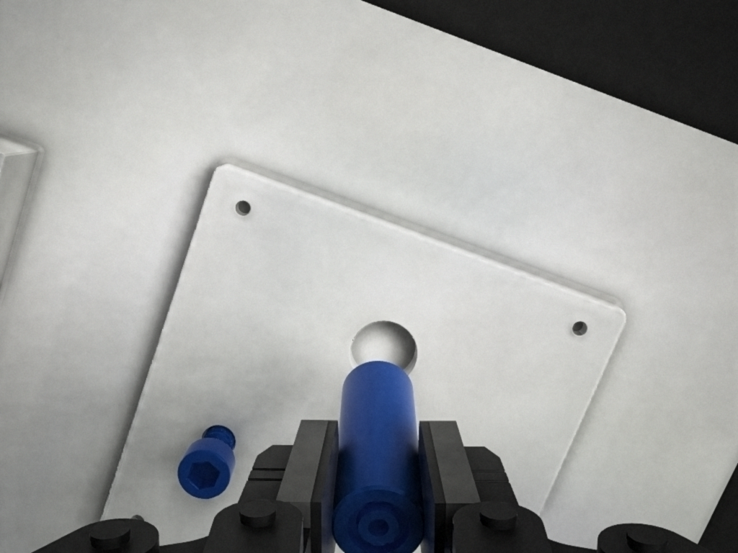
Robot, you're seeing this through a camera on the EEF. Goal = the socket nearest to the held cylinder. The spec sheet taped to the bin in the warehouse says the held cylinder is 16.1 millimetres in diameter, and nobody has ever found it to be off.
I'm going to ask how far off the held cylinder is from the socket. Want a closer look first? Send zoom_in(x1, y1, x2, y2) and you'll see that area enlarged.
zoom_in(240, 220, 550, 530)
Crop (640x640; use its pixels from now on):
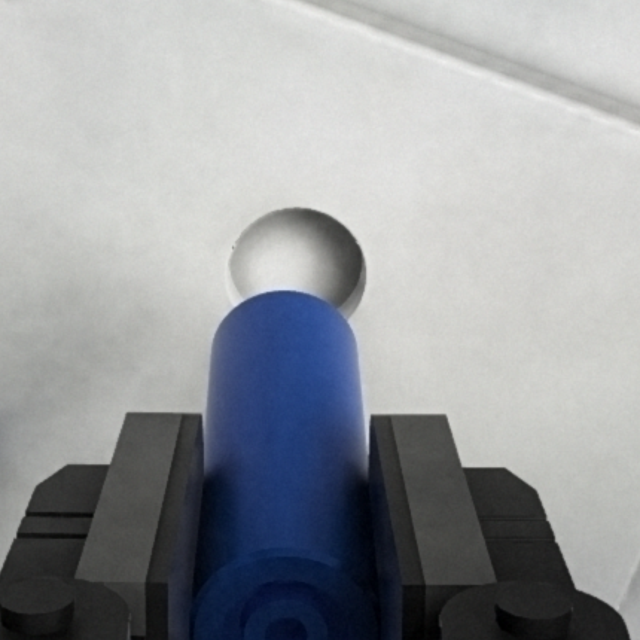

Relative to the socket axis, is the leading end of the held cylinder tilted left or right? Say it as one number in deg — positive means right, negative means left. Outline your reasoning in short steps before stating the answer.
Leading end at [284, 355]
30 mm back along its center line: [285, 505]
If it were straight, that would be at [286, 467]
The difference has a component of 2.0 px left
At about 10.85 px/mm, that's 2.0 / 10.85 = 0.2 mm
Its back end leans asin(0.2 / 30) = 0° that way
=> 0

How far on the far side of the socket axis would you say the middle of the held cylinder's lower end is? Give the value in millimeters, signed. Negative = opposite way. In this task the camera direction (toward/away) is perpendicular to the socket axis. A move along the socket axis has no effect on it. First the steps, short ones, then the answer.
Leading end at [284, 355], socket at [296, 275]
Gap along the axis ≈ 26.3 mm
Pushed straight in, it lands at [283, 282]
Its miss has a component of 6.6 px farther from the camera
Scale that way ≈ 7.7 px/mm
Offset = 6.6 / 7.7 = 0.9 mm
=> 0.9

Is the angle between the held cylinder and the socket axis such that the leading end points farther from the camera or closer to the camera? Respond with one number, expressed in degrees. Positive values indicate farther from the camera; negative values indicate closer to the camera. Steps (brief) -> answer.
If it were straight, the held cylinder would be seen about 20° from end-on
It's seen about 27° from end-on
Its back end leans 27 - 20 = 7° farther from the camera, so its leading end points closer to the camera
=> -7
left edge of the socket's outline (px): [226, 277]
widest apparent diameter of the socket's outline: 139 px
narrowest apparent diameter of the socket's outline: 131 px
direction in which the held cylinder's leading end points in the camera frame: [0.01, -0.33, 0.94]
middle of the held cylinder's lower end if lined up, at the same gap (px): [299, 347]
